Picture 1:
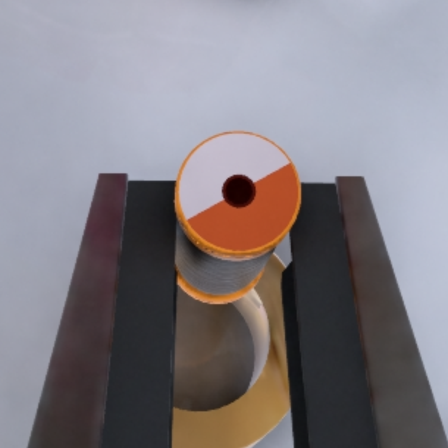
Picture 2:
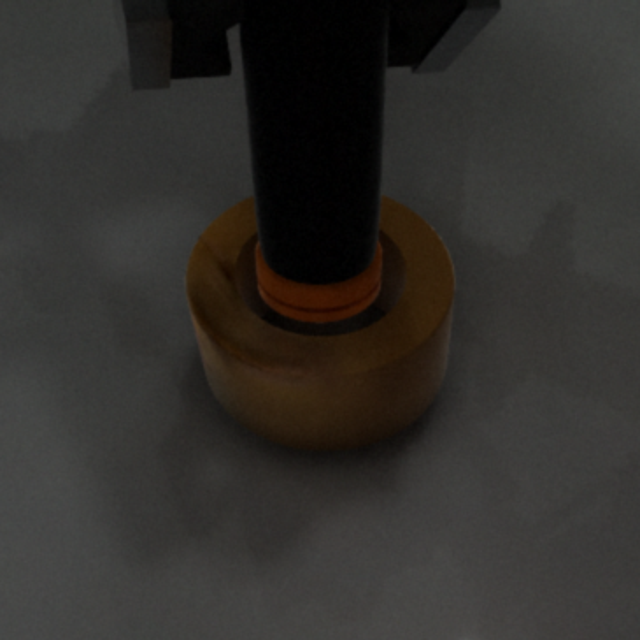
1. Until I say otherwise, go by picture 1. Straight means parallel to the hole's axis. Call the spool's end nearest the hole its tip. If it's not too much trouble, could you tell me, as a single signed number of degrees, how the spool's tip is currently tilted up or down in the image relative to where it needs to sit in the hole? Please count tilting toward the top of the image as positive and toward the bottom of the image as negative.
+6°
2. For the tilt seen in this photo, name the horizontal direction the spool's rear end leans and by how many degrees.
Left, 3°
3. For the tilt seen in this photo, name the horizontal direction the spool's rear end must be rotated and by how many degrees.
Right, 3°
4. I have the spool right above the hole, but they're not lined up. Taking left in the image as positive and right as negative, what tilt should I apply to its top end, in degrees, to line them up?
-3°
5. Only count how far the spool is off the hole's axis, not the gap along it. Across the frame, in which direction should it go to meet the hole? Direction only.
left
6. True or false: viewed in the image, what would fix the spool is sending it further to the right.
False
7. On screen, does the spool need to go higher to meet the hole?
No
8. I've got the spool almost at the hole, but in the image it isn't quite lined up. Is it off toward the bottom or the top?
top
